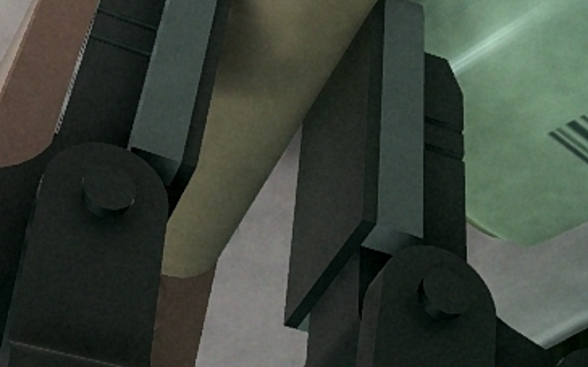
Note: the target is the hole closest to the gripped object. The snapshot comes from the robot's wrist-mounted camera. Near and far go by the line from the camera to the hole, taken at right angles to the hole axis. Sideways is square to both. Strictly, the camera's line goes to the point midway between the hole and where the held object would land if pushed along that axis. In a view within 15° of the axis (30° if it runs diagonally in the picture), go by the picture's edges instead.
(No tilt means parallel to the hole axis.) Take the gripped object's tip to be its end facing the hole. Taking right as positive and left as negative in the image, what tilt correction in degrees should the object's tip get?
-6.6°
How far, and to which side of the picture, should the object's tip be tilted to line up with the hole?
6.6° to the left
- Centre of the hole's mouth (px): (115,289)
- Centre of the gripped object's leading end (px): (161,238)
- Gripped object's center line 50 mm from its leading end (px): (274,28)
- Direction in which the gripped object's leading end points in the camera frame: [-0.32, 0.60, 0.73]
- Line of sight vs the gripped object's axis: 36.1 deg
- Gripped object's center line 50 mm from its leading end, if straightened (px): (318,48)
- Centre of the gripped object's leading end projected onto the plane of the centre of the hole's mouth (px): (118,291)
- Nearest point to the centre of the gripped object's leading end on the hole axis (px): (159,236)
